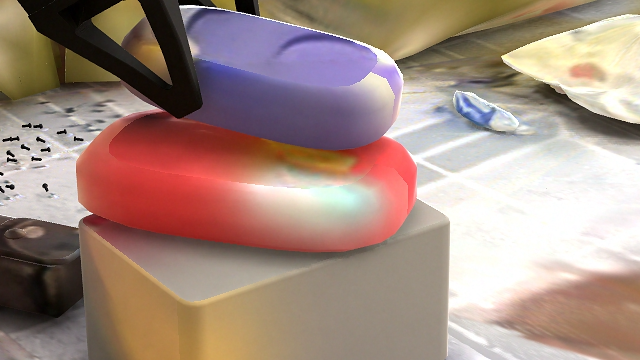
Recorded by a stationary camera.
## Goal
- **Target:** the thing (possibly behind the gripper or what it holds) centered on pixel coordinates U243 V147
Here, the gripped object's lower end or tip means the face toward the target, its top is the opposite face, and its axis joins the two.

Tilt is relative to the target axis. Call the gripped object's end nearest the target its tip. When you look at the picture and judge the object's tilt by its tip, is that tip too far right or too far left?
The tip is too far left.
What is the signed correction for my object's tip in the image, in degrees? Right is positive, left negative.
7°
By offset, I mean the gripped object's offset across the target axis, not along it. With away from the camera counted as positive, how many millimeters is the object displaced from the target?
27.1 mm
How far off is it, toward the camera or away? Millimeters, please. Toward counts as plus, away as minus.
-27.1 mm
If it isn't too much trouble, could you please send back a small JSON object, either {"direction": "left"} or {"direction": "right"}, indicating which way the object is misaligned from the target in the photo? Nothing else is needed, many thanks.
{"direction": "right"}
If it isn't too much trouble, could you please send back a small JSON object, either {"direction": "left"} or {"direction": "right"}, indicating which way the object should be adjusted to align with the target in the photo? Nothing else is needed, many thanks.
{"direction": "left"}
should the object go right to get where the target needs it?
no
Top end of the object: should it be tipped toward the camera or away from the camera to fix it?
away
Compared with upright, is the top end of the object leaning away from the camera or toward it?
toward
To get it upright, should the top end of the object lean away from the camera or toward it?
away
